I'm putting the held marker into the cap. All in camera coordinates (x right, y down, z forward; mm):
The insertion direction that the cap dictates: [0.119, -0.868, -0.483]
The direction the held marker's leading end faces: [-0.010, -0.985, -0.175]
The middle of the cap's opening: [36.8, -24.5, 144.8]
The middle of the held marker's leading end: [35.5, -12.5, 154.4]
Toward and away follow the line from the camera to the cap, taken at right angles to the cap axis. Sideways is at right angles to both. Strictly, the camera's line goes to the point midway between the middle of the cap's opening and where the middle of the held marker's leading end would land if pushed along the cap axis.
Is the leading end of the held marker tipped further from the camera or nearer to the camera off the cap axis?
further

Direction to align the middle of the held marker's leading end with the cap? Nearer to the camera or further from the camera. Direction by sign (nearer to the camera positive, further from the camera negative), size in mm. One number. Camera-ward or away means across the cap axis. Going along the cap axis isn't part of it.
3

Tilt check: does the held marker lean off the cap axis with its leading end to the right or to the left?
left
